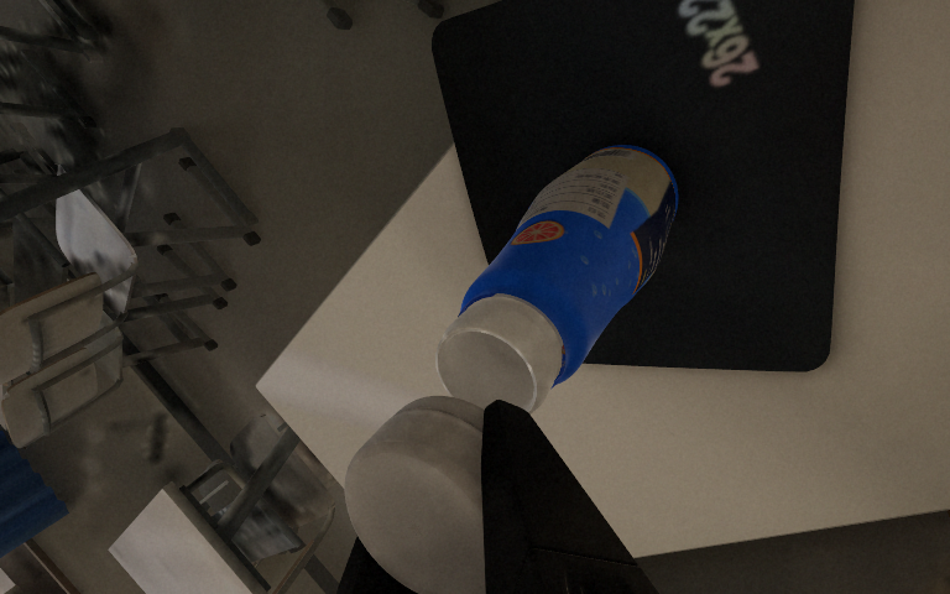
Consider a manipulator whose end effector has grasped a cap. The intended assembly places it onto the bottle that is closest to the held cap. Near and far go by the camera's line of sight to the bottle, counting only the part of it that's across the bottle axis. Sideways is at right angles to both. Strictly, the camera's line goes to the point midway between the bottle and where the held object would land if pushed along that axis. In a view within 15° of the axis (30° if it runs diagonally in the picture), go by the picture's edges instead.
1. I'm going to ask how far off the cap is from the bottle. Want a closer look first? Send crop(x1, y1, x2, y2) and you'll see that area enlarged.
crop(320, 230, 640, 550)
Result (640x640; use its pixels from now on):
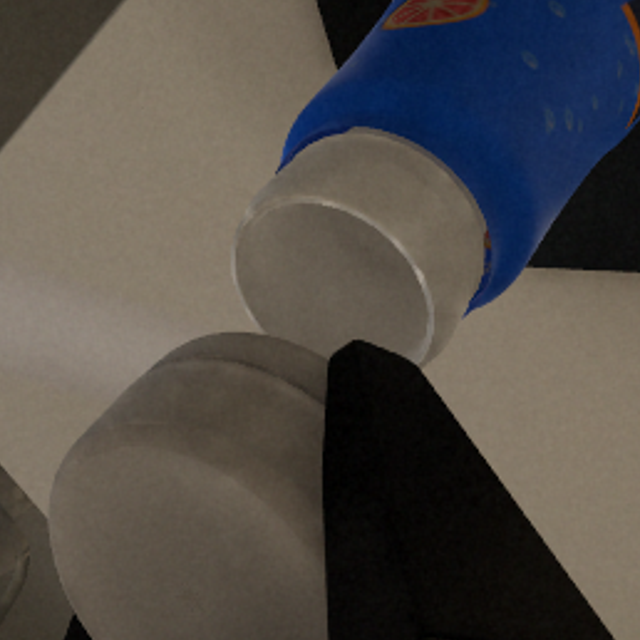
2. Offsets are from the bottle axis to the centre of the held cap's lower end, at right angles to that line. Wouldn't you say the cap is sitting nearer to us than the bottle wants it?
No
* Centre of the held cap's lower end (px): (278, 477)
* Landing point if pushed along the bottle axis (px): (354, 361)
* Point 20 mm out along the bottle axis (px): (259, 385)
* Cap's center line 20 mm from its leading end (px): (191, 595)
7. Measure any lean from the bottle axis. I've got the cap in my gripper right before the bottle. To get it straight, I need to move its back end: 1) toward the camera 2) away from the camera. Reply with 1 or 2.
2
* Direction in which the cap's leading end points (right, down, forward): [0.42, -0.28, 0.86]
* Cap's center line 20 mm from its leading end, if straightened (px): (188, 615)
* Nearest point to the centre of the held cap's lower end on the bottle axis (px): (247, 401)
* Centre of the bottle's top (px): (330, 293)
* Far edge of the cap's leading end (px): (212, 564)
